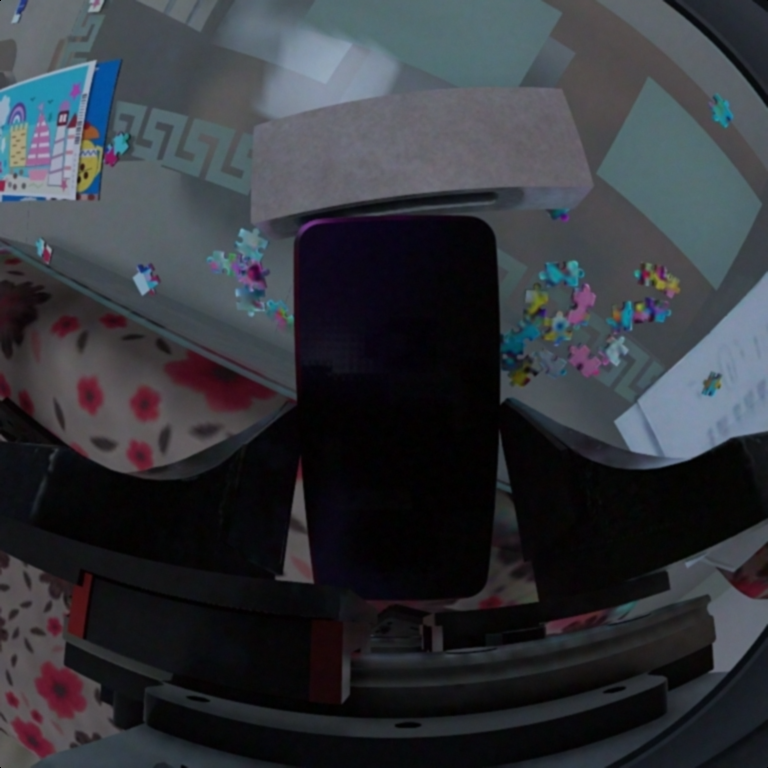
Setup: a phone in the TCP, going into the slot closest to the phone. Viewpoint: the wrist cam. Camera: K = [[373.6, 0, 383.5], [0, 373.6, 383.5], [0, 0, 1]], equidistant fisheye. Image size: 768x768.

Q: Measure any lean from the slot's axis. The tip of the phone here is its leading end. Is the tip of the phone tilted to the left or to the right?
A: The tip is tilted to the right.
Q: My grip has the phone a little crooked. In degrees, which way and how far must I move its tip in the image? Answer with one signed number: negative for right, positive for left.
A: 4.3°
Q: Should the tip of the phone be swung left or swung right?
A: It should be swung left.
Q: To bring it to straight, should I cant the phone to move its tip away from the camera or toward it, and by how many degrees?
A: Tip away from the camera, 3.5°
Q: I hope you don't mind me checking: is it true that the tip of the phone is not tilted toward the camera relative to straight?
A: No
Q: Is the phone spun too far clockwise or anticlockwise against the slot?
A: clockwise
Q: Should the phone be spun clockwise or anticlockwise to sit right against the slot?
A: anticlockwise
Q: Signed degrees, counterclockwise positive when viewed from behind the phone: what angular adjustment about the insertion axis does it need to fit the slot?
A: +6.5
